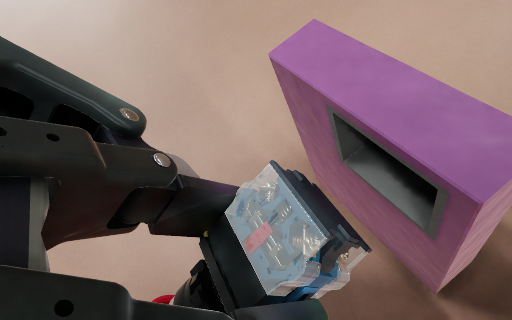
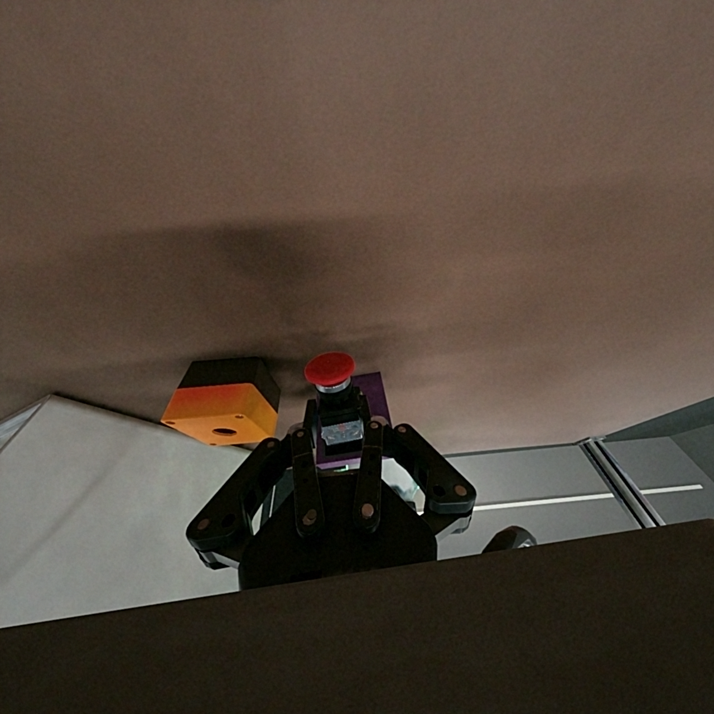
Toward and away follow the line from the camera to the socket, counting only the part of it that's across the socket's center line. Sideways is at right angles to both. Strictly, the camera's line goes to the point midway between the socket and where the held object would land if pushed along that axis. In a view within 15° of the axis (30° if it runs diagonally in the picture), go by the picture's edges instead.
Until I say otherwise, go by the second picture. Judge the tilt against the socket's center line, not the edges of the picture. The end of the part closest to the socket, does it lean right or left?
It leans left.

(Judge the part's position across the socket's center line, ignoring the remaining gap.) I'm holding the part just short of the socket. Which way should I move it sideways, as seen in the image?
Left.

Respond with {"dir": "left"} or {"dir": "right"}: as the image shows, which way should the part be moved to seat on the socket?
{"dir": "left"}

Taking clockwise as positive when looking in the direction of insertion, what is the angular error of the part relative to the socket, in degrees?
-5°

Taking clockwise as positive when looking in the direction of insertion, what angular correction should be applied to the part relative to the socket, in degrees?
5°

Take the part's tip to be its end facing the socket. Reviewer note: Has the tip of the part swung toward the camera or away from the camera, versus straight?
The tip has swung 17° toward the camera.

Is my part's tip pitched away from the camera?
No.

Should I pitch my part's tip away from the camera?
Yes.

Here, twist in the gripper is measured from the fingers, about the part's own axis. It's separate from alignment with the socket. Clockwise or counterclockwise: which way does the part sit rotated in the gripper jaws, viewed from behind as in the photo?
Counterclockwise

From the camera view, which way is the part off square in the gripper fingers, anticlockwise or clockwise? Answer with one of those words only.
anticlockwise
